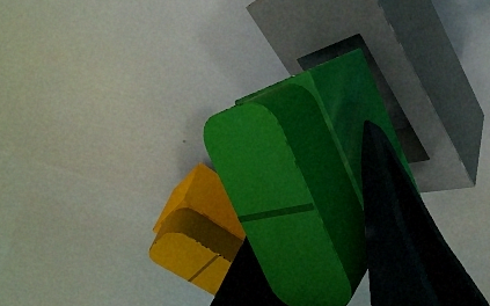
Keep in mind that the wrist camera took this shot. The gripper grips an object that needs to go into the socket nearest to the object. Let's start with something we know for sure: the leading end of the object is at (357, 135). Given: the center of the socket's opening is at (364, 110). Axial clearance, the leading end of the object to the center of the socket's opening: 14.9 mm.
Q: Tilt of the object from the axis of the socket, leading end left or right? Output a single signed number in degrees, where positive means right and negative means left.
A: 11
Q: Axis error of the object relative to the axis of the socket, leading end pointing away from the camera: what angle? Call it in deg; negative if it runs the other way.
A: 14
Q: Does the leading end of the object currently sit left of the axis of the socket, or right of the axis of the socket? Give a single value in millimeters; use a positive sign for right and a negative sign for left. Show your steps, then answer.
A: Leading end at (357, 135), socket at (364, 110)
Gap along the axis ≈ 14.9 mm
Pushed straight in, it lands at (368, 112)
Its miss has a component of 5.5 px right
Scale that way ≈ 2.4 px/mm
Offset = 5.5 / 2.4 = 2.3 mm
Answer: 2.3
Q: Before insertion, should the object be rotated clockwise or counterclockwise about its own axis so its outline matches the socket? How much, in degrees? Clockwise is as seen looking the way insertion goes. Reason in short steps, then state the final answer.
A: Across its leading end, its midline runs from (326, 61) to (387, 205)
Matched to the socket, that would run from (327, 61) to (386, 206)
So it's rolled about 1° counterclockwise
Answer: 1° clockwise
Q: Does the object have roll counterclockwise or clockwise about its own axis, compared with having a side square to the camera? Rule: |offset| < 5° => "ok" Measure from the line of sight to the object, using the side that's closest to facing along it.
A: clockwise
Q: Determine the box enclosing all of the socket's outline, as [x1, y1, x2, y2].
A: [296, 32, 430, 170]
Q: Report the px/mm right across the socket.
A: 2.4
